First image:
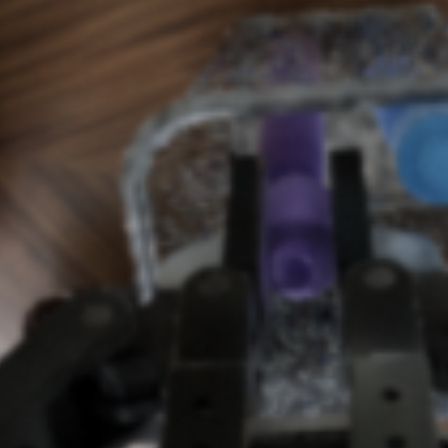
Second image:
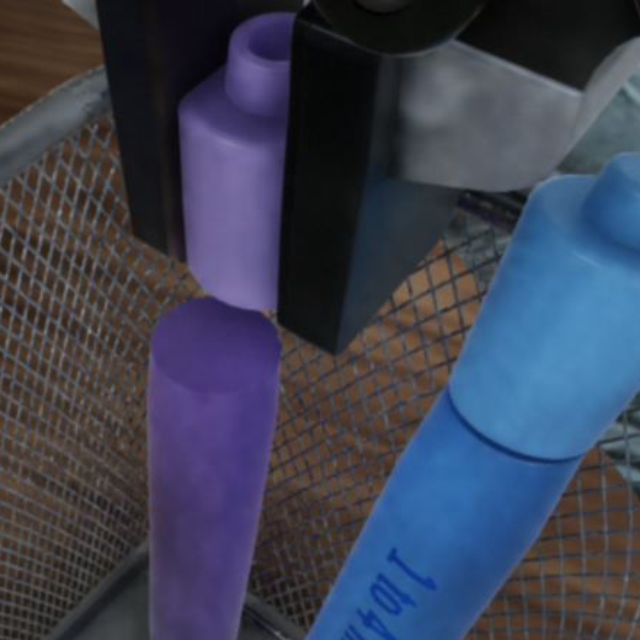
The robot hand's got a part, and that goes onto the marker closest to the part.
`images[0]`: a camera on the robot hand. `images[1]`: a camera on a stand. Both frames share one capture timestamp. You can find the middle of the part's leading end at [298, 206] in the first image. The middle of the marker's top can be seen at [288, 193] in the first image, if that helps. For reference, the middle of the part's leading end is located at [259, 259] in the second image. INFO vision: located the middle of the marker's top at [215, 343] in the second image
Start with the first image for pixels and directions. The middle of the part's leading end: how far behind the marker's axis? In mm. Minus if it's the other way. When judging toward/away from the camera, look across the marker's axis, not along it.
-3.5
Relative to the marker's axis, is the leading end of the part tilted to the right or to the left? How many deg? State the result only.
right, 1°
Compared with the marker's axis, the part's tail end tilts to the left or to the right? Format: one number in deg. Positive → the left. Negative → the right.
1
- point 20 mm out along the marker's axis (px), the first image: [289, 238]
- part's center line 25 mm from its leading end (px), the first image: [297, 270]
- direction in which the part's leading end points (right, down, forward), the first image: [0.06, -0.36, 0.93]
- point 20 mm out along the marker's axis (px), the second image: [228, 216]
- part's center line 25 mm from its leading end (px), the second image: [283, 49]
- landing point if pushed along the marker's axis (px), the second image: [248, 336]
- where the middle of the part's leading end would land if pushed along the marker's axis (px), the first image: [298, 179]
